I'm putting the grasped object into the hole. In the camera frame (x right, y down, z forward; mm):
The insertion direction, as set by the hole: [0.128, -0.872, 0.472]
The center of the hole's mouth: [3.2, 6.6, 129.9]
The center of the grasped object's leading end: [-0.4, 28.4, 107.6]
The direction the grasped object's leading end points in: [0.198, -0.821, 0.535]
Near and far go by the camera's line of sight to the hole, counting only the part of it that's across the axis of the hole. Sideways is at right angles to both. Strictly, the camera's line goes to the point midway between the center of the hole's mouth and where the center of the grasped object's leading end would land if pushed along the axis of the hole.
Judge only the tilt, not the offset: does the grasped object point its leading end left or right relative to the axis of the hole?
Right
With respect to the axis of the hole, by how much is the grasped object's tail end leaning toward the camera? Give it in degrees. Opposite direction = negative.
4
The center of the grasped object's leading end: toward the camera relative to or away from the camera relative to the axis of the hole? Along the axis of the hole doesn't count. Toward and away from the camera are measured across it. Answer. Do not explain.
Toward
